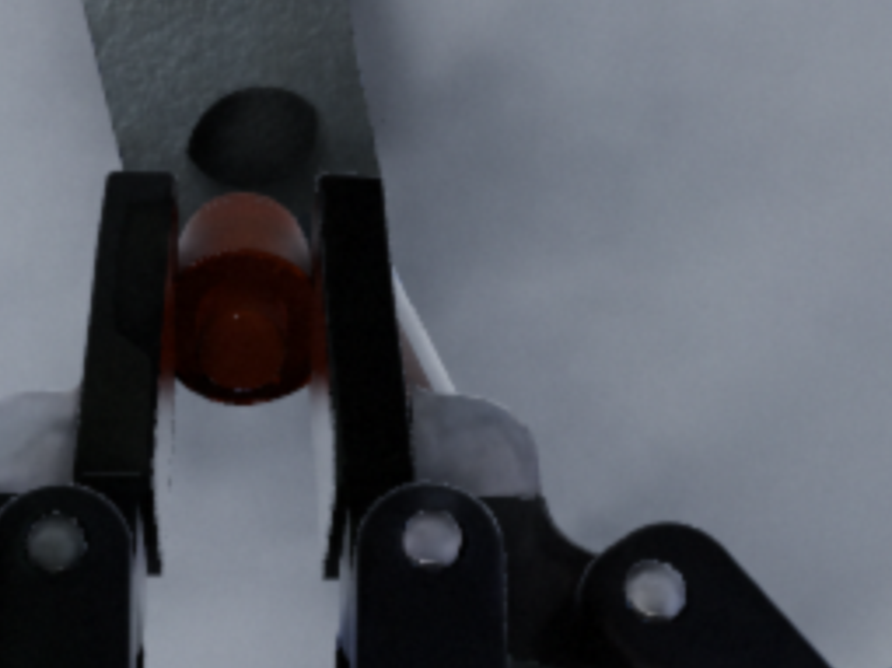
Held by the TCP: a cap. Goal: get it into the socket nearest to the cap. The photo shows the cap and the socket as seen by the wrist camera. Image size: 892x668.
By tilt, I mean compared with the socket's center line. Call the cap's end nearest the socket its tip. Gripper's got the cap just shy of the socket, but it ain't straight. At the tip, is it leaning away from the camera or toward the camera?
Away
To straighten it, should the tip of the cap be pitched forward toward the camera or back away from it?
The tip should be pitched forward toward the camera.
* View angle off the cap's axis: 21.7°
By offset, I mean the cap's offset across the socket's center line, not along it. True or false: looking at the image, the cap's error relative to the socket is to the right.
False
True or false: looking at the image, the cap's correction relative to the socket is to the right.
True
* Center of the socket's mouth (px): (262,159)
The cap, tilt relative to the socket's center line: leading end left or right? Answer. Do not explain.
Right
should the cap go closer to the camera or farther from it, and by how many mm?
closer to the camera, 0.9 mm
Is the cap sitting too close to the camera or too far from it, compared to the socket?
Too far
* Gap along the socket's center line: 26.8 mm
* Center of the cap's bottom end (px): (242,249)
